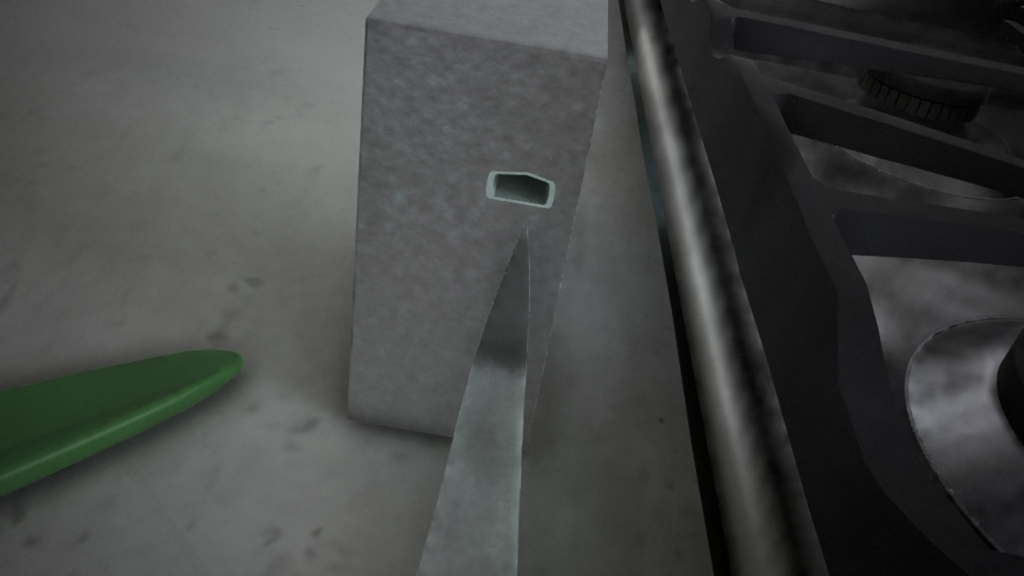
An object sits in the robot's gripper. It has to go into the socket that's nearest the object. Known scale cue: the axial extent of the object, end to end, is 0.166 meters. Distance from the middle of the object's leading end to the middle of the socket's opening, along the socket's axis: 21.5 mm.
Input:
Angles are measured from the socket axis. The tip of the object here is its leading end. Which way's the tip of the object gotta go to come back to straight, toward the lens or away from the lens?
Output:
Away
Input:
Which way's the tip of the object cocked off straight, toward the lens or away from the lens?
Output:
Toward
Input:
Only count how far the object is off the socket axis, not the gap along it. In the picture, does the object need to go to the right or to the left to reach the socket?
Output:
It needs to go to the left.
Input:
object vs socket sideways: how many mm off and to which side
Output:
1.6 mm, right
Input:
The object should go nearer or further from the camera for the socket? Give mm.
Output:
Further, 6.0 mm.
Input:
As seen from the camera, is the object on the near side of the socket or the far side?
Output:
near
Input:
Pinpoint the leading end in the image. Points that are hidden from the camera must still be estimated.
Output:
(525, 223)
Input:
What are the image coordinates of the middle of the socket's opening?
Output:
(520, 187)
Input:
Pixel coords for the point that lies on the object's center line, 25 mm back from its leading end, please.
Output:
(507, 339)
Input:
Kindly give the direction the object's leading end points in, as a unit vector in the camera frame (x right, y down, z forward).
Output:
[0.09, -0.57, 0.82]
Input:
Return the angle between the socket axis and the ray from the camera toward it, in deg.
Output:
27.1
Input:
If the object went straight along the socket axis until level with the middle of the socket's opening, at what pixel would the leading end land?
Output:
(536, 155)
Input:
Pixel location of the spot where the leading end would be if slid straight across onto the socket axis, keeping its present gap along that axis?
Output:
(507, 258)
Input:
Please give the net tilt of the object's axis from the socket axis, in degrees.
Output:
1.7
